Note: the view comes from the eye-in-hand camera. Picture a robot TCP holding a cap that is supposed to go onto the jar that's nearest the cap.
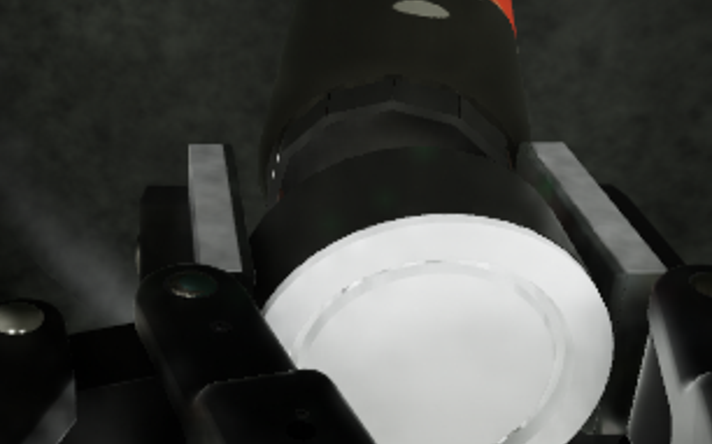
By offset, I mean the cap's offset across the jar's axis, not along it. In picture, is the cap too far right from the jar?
Yes
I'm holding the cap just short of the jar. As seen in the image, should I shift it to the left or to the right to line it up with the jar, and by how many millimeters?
To the left, 1.5 mm
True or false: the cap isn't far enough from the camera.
True
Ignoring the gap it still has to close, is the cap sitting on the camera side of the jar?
Yes
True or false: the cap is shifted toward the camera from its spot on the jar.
True
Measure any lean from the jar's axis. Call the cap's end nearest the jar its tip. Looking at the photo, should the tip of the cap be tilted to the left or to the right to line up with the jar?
To the right.
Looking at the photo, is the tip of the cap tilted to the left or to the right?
To the left.
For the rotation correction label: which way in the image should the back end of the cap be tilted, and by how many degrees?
Left, 12°
